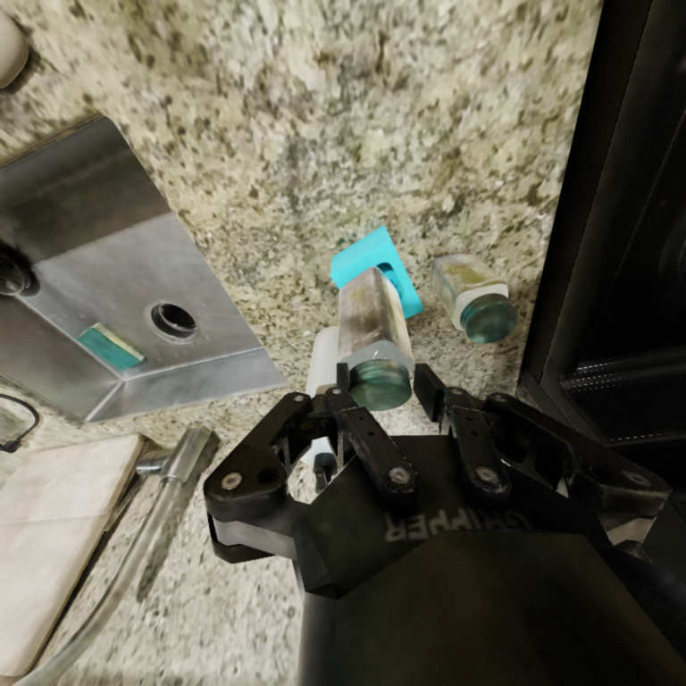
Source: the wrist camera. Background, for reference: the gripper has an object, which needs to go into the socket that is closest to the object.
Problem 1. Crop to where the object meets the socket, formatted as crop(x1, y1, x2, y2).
crop(280, 220, 510, 450)
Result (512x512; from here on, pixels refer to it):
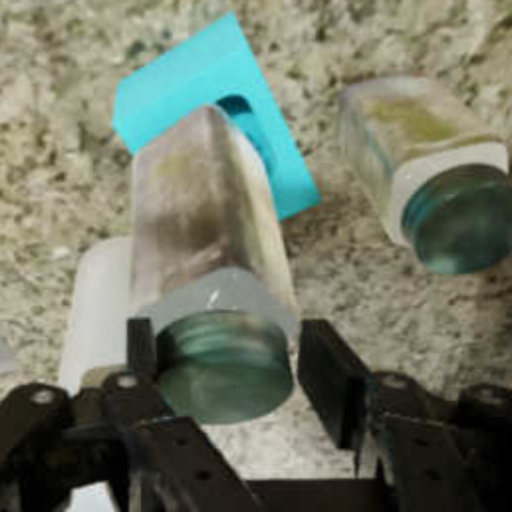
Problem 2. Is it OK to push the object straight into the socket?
No. Tilt the object's back end 9 degrees toward the viewer, pivoting on its leading end. Turn it 7 degrees clockwise, as seen from its back end. Shift the object 8.6 mm to the right and 8.7 mm away from the viewer. Then push it straight in.
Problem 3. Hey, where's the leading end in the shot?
[198, 159]
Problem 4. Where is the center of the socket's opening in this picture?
[216, 155]
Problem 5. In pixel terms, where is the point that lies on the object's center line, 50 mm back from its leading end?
[209, 238]
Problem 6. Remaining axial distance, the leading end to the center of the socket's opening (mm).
16.6 mm
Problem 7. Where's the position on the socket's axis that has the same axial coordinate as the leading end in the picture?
[219, 172]
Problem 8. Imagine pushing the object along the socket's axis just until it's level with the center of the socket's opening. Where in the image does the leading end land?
[195, 143]
